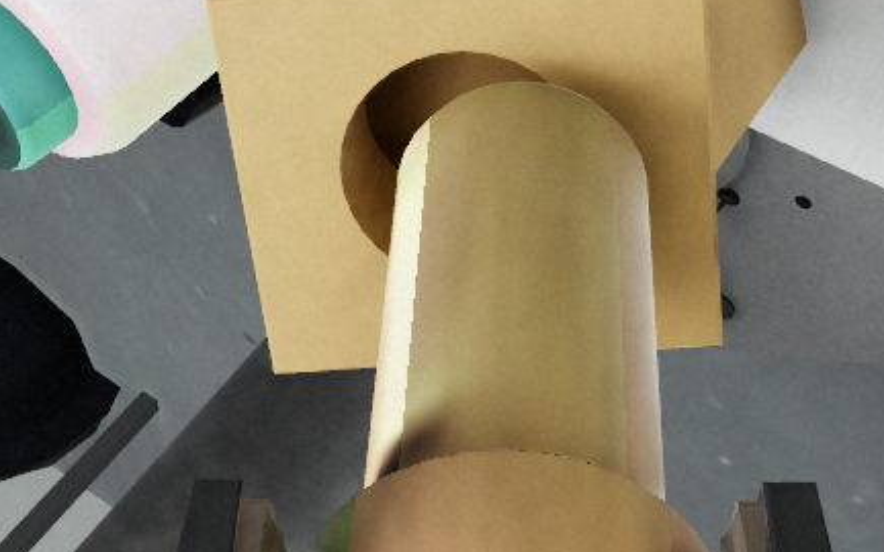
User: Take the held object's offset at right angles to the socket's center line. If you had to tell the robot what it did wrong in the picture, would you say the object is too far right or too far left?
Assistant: I'd say it's too far right.
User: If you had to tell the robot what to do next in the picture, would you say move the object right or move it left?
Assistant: I'd say move it left.
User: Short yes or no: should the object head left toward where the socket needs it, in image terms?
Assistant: Yes
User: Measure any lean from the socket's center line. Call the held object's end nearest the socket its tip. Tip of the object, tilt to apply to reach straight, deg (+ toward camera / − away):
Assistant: -10°
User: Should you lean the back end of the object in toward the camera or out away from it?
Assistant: toward
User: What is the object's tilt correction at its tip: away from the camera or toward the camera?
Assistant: The tip needs 10° away from the camera.
